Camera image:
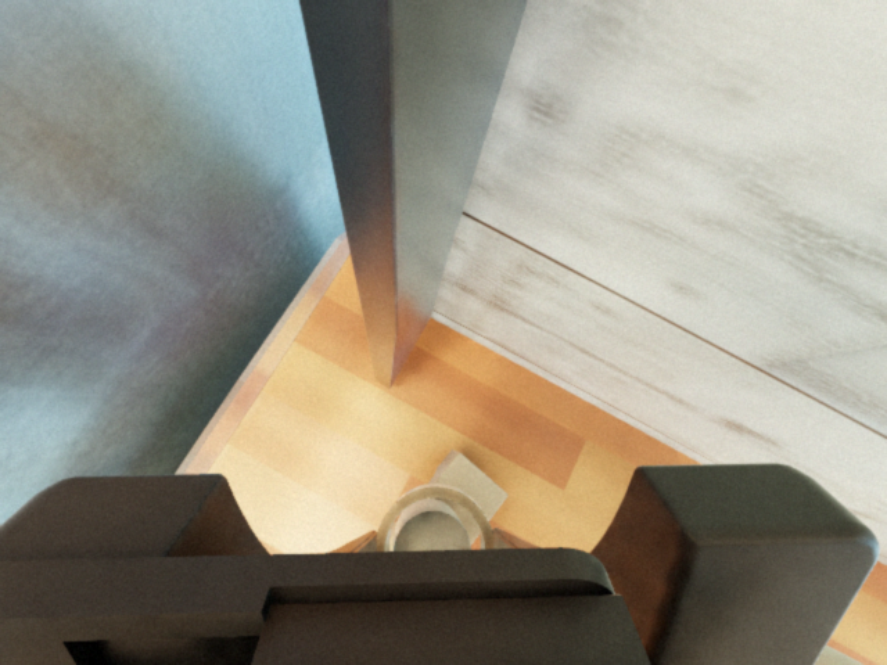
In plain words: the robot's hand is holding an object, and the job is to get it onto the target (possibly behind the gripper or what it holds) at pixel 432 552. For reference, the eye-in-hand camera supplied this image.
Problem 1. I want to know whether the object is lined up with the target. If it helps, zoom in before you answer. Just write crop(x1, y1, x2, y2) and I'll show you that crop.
crop(300, 435, 530, 665)
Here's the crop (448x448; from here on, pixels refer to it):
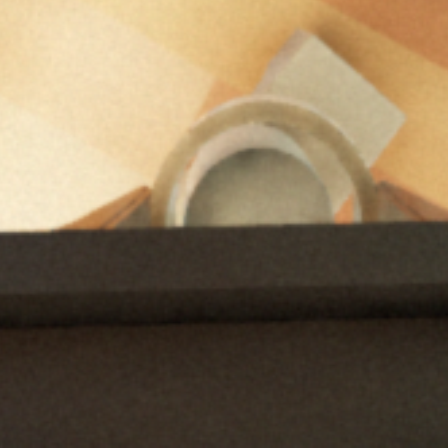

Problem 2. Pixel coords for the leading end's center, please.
(264, 207)

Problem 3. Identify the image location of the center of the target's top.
(259, 228)

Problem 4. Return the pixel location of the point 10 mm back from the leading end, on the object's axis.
(264, 219)

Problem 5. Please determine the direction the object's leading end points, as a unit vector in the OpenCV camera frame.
[-0.02, 0.26, 0.96]

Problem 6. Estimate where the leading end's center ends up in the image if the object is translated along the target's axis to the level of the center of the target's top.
(263, 203)

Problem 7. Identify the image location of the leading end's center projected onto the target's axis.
(260, 233)

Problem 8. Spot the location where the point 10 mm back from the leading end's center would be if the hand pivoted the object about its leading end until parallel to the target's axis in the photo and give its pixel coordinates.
(268, 222)

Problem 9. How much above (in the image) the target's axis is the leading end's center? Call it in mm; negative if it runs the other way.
+4.4

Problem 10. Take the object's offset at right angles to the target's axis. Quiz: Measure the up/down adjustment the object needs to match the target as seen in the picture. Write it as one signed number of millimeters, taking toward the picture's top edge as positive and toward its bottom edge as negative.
-4.4 mm

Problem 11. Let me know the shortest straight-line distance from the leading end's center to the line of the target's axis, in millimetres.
4.5 mm
